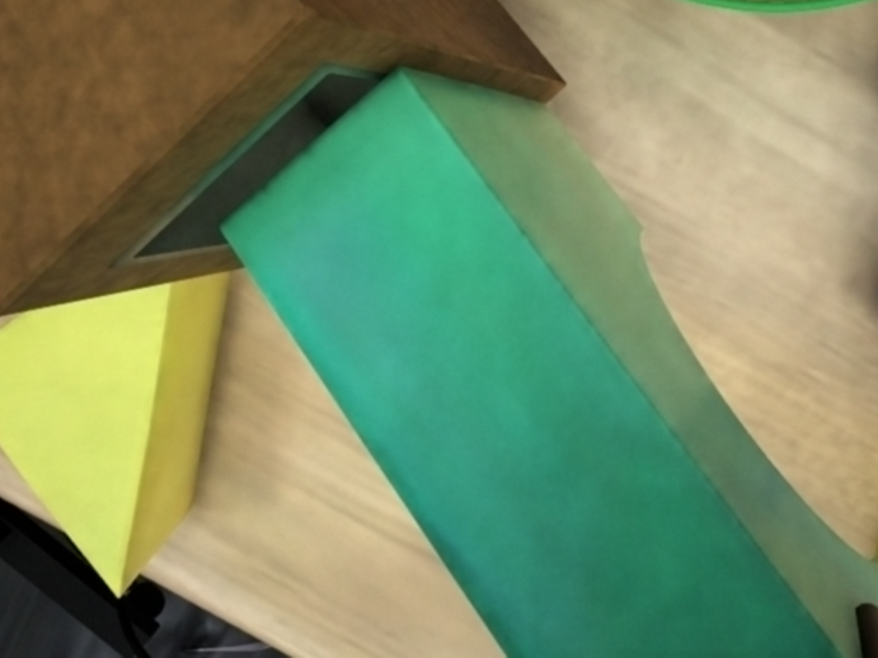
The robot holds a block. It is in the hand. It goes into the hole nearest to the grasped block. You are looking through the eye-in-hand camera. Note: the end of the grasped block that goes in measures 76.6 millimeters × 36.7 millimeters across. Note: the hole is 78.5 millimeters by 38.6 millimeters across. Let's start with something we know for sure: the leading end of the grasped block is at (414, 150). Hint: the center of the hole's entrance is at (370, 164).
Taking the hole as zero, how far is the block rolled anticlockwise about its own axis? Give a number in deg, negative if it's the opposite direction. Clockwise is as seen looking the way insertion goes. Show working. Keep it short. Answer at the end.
Across its leading end, its midline runs from (343, 211) to (487, 86)
Matched to the hole, that would run from (344, 211) to (487, 86)
So it's rolled about 1° clockwise
Final answer: -1
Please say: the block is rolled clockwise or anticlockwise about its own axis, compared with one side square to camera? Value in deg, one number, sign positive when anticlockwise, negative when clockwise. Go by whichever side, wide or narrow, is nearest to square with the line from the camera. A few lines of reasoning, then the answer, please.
Across its leading end, its midline runs from (343, 211) to (487, 86)
Square to the camera, that would run from (331, 210) to (494, 92)
So it's rolled about 19° anticlockwise
Final answer: 19
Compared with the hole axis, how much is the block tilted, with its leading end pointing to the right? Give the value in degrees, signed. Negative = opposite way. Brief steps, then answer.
Leading end at (414, 150)
50 mm back along its center line: (579, 370)
If it were straight, that would be at (583, 367)
The difference has a component of 4.6 px to the left
At about 5.8 px/mm, that's 4.6 / 5.8 = 0.8 mm
Its back end leans asin(0.8 / 50) = 1° that way, so its leading end points to the right
Final answer: 1
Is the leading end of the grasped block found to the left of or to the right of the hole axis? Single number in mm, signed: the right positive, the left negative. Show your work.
Leading end at (414, 150), hole at (370, 164)
Gap along the axis ≈ 0.6 mm
Pushed straight in, it lands at (412, 147)
Its miss has a component of 43.4 px to the right
Scale that way ≈ 5.65 px/mm
Offset = 43.4 / 5.65 = 7.7 mm
Final answer: 7.7
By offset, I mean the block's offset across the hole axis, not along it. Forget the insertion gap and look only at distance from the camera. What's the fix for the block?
Move it toward the camera.
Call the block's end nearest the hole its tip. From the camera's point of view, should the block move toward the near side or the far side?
Toward the near side.
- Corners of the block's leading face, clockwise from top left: (214, 224), (396, 62), (544, 101), (425, 203)
